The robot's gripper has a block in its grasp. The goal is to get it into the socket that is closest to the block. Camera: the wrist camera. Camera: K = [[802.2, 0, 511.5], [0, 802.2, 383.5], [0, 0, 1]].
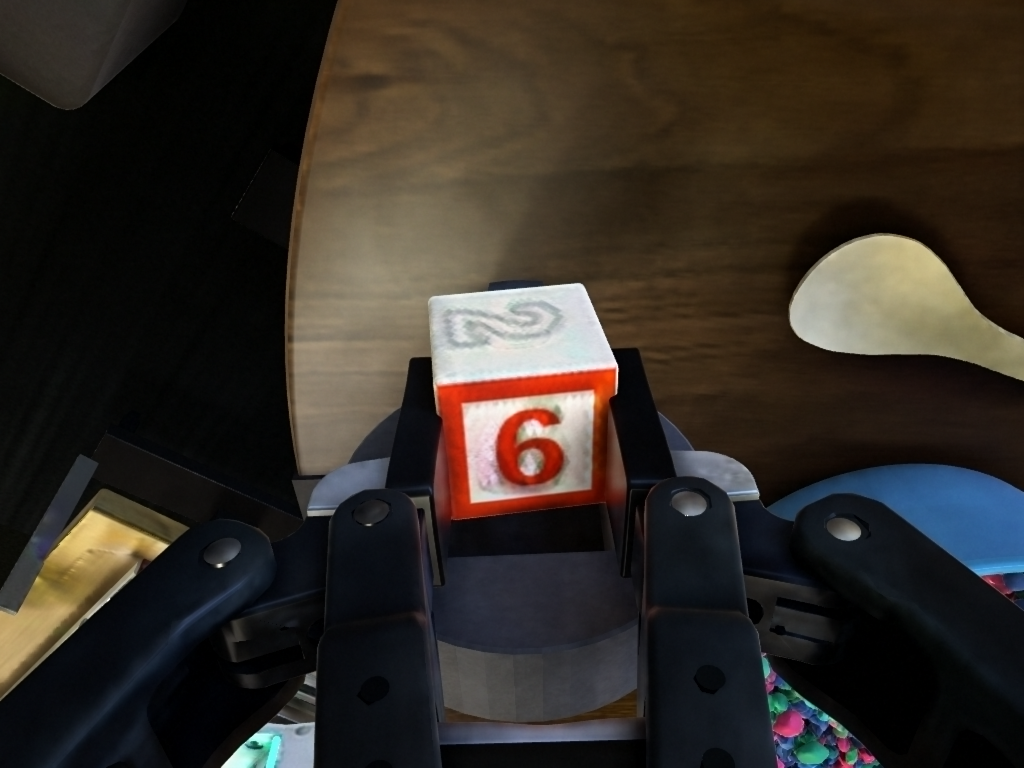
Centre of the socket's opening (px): [522, 485]
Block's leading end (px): [521, 460]
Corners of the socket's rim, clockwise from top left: [442, 429], [598, 424], [616, 552], [432, 557]
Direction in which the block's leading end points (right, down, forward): [0.03, 0.83, 0.56]
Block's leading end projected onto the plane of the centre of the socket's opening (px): [522, 486]
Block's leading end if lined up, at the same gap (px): [521, 458]
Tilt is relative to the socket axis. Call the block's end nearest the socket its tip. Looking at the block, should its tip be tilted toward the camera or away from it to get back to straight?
away
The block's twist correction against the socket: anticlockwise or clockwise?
The twist correction is clockwise.
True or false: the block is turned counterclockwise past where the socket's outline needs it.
True
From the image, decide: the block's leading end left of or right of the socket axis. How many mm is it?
0.0 mm
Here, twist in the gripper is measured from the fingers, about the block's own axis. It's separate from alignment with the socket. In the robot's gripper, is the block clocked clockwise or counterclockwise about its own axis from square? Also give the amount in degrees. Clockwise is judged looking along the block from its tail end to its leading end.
Counterclockwise, 6°
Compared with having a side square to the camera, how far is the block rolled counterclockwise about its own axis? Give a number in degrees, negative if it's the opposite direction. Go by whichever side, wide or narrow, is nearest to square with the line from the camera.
6
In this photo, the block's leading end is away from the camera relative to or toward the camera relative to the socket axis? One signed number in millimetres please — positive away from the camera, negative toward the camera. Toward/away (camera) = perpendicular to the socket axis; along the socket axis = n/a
-0.4
